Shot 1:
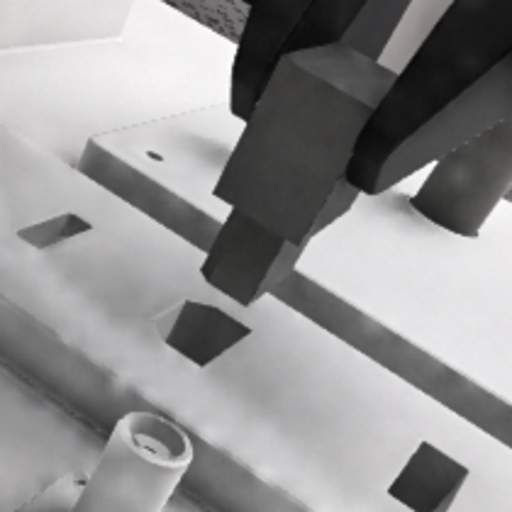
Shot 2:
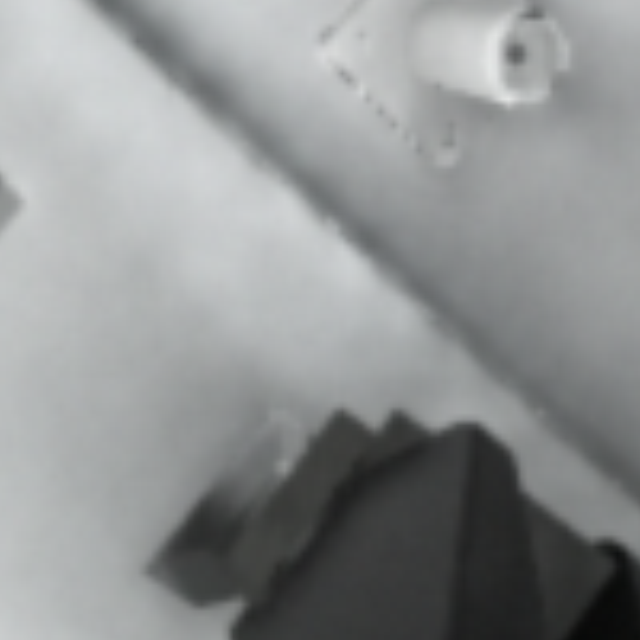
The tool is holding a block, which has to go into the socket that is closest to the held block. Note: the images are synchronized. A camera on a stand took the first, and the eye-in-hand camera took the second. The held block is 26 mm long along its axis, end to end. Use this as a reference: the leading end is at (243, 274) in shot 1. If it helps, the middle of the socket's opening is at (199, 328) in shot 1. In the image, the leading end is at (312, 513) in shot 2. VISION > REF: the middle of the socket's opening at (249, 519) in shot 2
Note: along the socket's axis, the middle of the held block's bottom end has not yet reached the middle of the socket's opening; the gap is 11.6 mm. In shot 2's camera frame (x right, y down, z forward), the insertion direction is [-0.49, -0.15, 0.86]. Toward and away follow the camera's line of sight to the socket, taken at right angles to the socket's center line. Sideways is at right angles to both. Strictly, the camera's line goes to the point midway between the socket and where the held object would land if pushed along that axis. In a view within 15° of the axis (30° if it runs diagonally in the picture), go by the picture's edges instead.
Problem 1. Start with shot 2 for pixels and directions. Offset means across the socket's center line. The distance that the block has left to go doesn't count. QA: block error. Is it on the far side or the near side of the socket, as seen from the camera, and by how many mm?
Near side, 3.1 mm

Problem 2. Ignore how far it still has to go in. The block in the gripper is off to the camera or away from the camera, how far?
To the camera, 3.1 mm.
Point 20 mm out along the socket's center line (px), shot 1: (271, 199)
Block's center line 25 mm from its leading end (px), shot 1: (350, 84)
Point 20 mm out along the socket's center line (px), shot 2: (342, 614)
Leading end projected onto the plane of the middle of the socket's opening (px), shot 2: (260, 465)
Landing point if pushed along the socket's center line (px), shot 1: (202, 347)

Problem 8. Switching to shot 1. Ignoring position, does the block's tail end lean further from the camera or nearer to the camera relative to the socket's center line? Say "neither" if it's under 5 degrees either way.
neither
